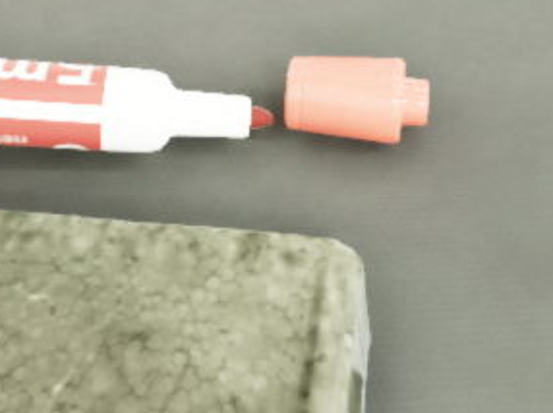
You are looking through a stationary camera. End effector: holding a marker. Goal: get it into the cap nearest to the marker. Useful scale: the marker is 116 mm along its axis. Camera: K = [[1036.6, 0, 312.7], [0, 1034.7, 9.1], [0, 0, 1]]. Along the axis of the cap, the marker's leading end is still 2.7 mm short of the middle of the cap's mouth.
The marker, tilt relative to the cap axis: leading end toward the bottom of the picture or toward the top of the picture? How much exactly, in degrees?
1° up
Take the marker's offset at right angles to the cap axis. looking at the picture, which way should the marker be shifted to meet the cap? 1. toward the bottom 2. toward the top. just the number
2
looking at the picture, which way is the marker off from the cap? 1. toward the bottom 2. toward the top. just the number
1
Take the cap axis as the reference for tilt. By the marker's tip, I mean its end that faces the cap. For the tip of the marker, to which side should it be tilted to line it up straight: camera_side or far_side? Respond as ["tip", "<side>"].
["tip", "camera_side"]
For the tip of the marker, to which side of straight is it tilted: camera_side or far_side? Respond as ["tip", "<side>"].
["tip", "far_side"]
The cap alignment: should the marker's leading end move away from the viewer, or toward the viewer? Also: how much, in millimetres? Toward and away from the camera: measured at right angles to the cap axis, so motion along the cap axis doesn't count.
Can't tell exactly from this view: somewhere between 9 mm toward and 7 mm away. I'd look again from closer, or from another side.
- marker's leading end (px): (272, 118)
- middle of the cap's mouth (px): (289, 92)
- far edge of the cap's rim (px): (292, 92)
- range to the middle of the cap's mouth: 22.5 cm
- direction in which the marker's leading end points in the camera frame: [0.99, 0.07, 0.12]
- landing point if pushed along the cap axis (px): (285, 119)
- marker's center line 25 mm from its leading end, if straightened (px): (157, 109)
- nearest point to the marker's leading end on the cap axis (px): (277, 91)
